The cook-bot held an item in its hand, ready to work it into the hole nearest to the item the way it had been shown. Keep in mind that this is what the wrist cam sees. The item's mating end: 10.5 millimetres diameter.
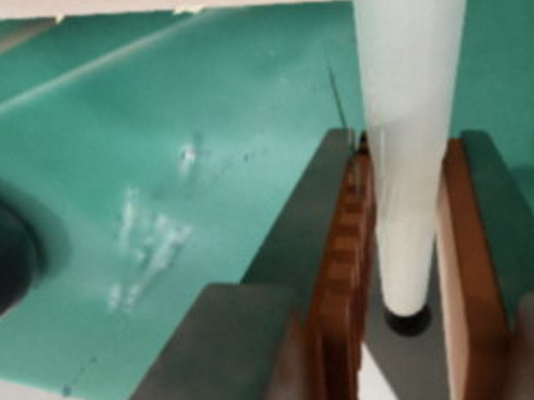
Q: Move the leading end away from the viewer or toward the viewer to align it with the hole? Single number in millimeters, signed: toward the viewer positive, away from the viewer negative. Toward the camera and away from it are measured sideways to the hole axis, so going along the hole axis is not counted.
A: 0.0

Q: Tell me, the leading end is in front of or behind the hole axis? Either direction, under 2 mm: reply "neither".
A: neither

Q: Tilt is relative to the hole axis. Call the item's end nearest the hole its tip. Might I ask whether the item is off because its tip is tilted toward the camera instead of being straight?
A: No

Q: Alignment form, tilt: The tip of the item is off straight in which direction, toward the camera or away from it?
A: The tip is off straight by 12° away from the camera.

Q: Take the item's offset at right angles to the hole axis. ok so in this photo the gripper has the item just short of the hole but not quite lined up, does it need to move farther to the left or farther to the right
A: farther to the right

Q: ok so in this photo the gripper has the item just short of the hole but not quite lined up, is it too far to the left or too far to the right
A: too far to the left
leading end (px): (404,295)
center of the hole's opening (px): (408,315)
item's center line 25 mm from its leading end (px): (405,255)
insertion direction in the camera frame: [-0.04, 0.69, 0.72]
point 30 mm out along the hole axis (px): (417,247)
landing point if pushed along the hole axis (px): (402,314)
